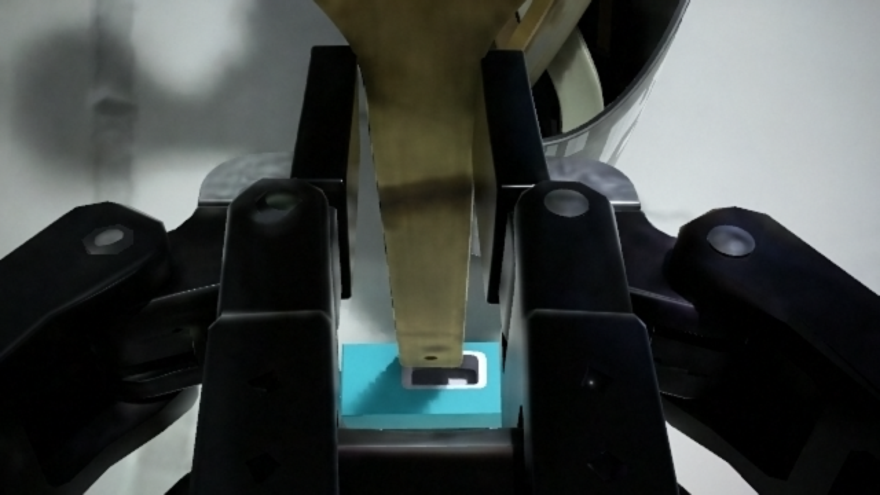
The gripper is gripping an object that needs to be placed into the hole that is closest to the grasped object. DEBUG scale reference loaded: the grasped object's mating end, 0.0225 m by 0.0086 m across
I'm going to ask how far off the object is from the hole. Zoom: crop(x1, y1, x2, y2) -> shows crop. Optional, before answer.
crop(350, 240, 530, 420)
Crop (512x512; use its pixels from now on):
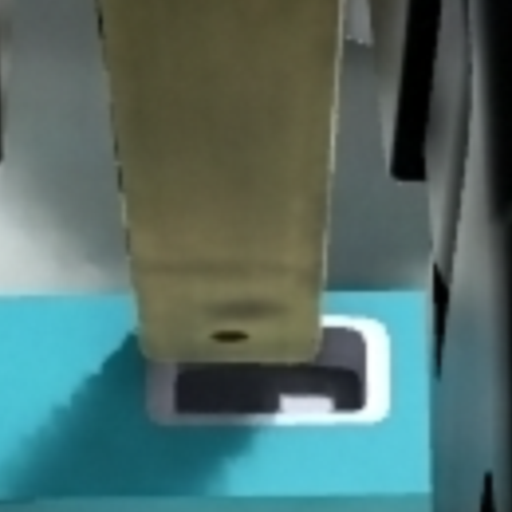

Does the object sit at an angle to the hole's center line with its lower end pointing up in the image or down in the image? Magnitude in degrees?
down, 1°

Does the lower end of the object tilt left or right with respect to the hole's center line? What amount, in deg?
left, 1°

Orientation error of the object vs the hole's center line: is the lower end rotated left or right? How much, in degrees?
left, 1°

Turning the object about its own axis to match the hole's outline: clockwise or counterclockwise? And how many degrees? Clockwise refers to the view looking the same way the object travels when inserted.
counterclockwise, 1°

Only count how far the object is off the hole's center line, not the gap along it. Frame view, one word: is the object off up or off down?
up

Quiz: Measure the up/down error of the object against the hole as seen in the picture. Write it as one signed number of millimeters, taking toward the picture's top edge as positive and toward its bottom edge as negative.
+3.8 mm
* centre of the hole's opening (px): [267, 368]
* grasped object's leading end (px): [230, 334]
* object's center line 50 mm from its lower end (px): [227, 213]
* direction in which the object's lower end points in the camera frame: [0.00, 0.38, 0.93]

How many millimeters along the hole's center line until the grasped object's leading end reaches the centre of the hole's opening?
Can't tell exactly when looking along the axis: roughly 0 to 12 mm. A look from the side would settle it.
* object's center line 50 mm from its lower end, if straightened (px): [222, 219]
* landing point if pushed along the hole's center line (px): [230, 339]
